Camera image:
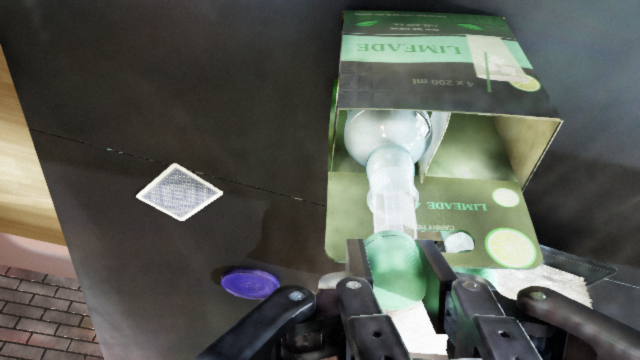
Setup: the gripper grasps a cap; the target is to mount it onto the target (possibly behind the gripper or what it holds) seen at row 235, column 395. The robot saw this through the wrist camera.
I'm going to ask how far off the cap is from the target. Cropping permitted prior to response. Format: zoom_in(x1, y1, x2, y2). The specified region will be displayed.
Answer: zoom_in(330, 210, 450, 330)
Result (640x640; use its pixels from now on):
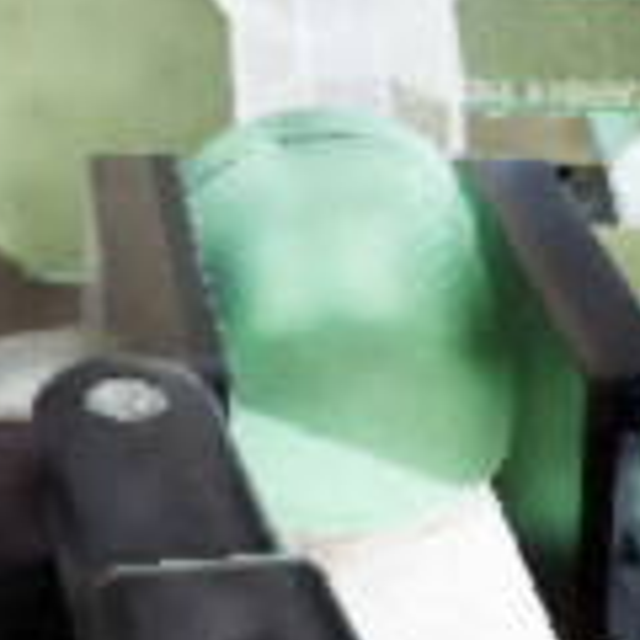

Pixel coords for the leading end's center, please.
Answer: (309, 216)

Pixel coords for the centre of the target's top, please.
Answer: (349, 133)

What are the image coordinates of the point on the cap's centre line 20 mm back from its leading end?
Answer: (348, 408)

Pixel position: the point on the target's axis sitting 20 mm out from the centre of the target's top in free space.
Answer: (368, 346)

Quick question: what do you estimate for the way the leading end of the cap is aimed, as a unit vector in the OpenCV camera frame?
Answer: [0.01, -0.56, 0.83]

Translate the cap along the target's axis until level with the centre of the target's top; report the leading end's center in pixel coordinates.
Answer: (304, 134)

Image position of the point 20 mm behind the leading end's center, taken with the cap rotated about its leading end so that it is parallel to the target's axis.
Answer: (325, 443)

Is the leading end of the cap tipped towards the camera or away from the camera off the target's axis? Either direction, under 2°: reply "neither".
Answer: Away

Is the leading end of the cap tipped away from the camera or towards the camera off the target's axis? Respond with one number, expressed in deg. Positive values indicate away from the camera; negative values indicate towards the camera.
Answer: 13

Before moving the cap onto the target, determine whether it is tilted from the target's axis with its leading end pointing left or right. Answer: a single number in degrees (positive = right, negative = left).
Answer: -6

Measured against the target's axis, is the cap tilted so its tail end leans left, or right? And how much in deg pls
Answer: Right, 6°
